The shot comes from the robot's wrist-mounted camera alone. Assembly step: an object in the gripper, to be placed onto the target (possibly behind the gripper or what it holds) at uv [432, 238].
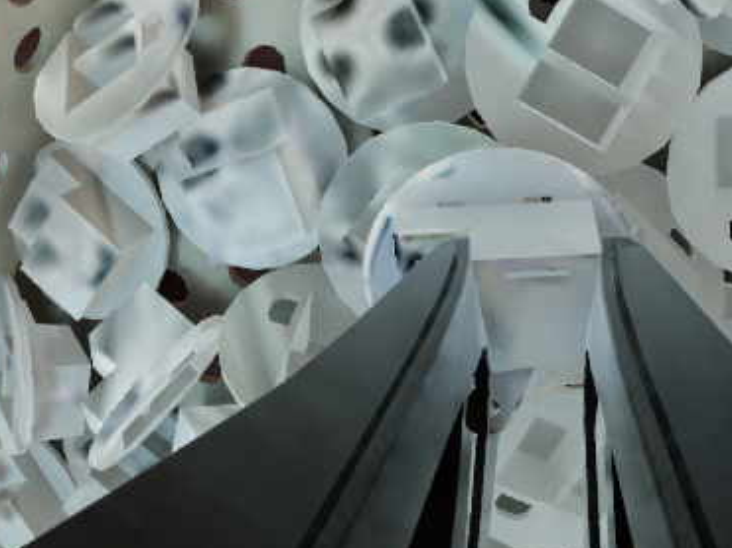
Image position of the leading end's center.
x=500, y=270
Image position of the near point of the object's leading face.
x=516, y=144
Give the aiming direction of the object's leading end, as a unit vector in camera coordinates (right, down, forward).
[-0.03, -0.35, 0.94]
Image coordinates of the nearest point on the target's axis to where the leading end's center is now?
x=424, y=270
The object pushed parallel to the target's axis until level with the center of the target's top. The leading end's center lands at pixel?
x=498, y=238
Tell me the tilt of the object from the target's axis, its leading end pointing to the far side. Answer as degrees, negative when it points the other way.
-10
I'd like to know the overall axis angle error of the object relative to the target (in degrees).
10
